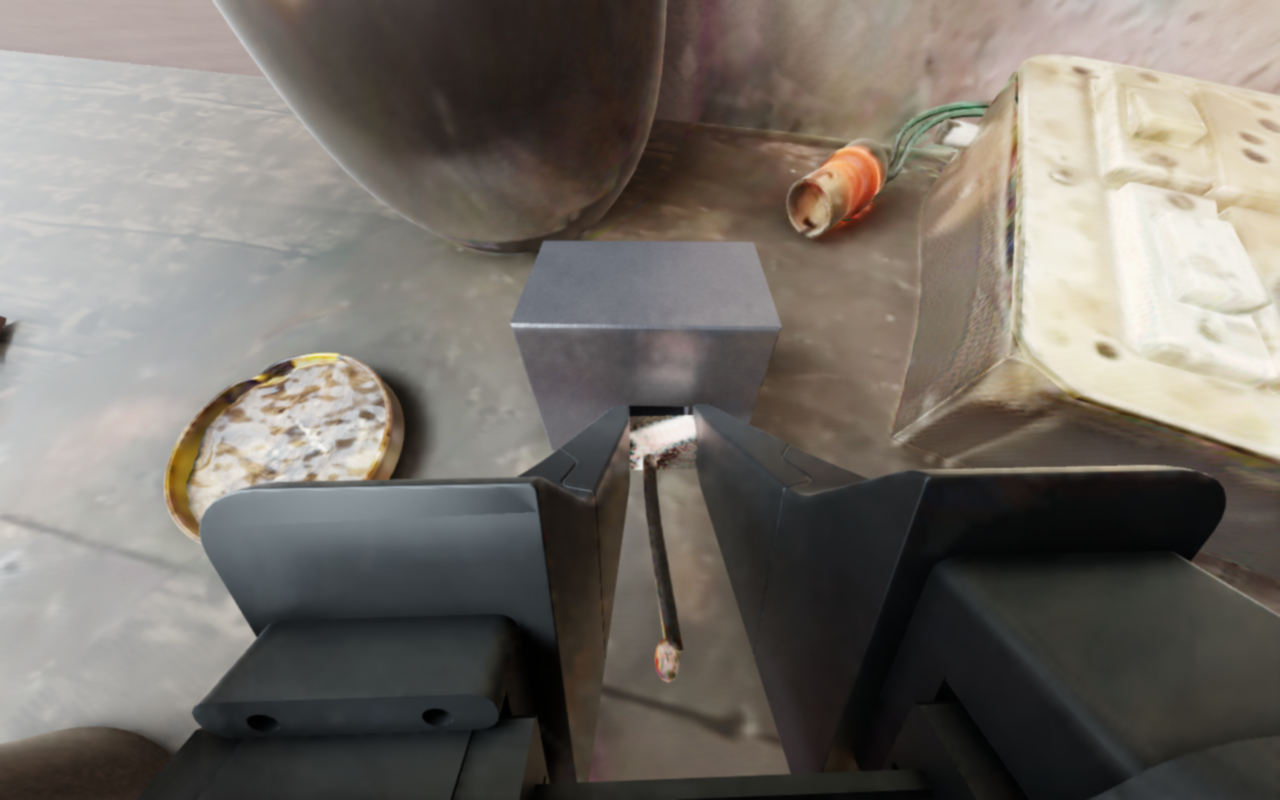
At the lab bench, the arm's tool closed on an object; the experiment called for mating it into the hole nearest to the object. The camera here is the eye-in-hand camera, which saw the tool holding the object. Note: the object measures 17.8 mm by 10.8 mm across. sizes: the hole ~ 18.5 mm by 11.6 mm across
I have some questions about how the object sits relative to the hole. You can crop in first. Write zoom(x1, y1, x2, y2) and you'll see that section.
zoom(430, 240, 900, 710)
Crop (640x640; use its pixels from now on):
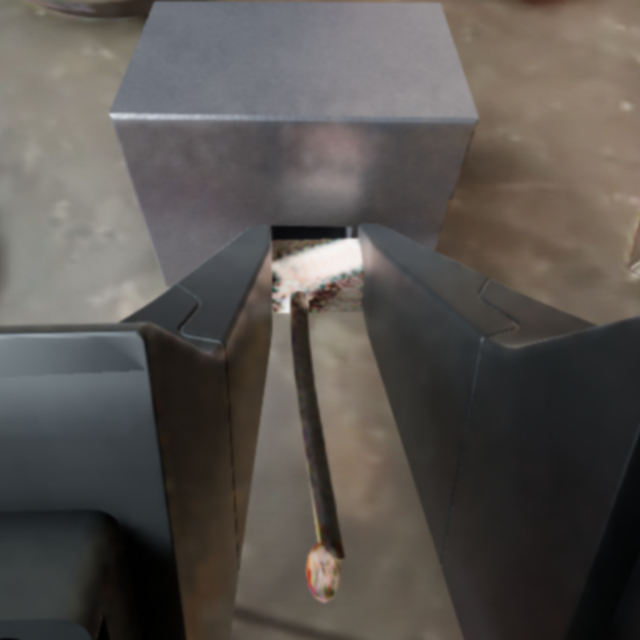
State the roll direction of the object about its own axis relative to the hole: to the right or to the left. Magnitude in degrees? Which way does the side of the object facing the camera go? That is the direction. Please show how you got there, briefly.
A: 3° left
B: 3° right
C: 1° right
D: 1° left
Across its leading end, its midline runs from (272, 257) to (359, 255)
Matched to the hole, that would run from (272, 256) to (359, 257)
So it's rolled about 3° to the left
Answer: A
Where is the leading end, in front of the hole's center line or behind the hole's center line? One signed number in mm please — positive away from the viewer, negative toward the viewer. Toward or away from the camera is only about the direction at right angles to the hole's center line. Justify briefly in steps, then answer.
Leading end at (315, 256), hole at (308, 242)
Gap along the axis ≈ 8.7 mm
Pushed straight in, it lands at (315, 224)
Its miss has a component of 18.3 px toward the viewer
Scale that way ≈ 2.88 px/mm
Offset = 18.3 / 2.88 = 6.4 mm
Answer: -6.4
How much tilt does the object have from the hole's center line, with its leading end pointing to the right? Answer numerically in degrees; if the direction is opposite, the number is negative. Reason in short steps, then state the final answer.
Leading end at (315, 256)
50 mm back along its center line: (322, 528)
If it were straight, that would be at (317, 535)
The difference has a component of 4.7 px to the right
At about 7.13 px/mm, that's 4.7 / 7.13 = 0.7 mm
Its back end leans asin(0.7 / 50) = 1° that way, so its leading end points to the left
Answer: -1
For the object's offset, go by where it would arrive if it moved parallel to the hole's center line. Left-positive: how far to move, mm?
1.5 mm
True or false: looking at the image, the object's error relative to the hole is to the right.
True
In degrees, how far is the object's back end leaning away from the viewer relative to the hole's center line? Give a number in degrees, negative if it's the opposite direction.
-4
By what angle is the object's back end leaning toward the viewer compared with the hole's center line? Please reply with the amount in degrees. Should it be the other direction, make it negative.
4
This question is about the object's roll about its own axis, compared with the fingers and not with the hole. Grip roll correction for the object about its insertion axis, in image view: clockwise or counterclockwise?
clockwise
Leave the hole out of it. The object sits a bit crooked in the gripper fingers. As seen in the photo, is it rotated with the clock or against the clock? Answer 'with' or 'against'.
against
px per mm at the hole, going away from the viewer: 2.8
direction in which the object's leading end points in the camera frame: [0.02, -0.70, 0.72]
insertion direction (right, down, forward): [0.03, -0.75, 0.66]
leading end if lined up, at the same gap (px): (308, 274)
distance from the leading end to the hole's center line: 6.5 mm
